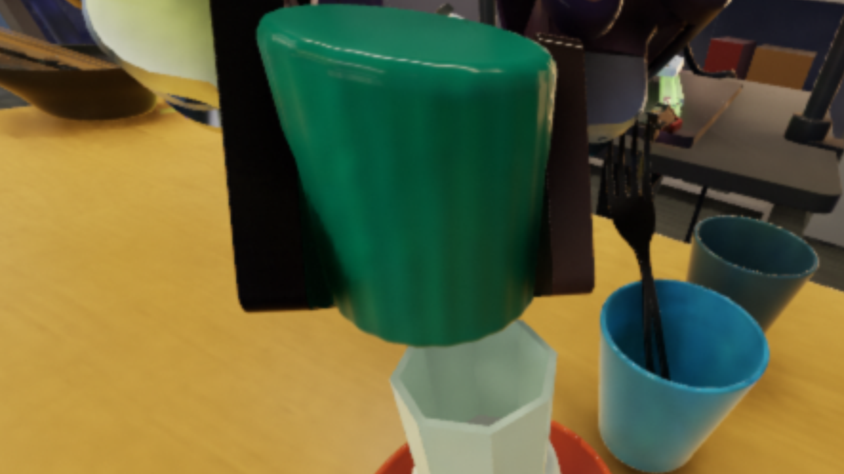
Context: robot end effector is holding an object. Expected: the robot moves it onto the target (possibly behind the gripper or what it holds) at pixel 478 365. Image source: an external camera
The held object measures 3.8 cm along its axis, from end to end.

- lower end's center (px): (440, 282)
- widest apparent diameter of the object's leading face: 202 px
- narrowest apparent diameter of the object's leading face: 120 px
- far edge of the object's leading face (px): (437, 232)
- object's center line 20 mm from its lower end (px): (432, 177)
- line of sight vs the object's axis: 52°
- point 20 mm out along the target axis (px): (471, 271)
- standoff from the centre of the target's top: 9.5 mm
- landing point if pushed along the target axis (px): (446, 322)

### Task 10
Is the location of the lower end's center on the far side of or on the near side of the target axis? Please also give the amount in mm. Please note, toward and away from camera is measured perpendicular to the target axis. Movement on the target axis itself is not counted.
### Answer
12.5 mm to the far side

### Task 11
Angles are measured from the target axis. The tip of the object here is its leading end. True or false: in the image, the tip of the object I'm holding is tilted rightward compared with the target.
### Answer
False

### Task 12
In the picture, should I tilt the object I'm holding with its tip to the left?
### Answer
No

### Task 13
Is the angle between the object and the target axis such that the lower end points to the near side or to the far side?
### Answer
far side

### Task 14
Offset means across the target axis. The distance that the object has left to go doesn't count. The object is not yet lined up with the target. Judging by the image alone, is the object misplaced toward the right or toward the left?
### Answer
Toward the left

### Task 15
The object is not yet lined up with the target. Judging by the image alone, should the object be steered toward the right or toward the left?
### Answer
Toward the right
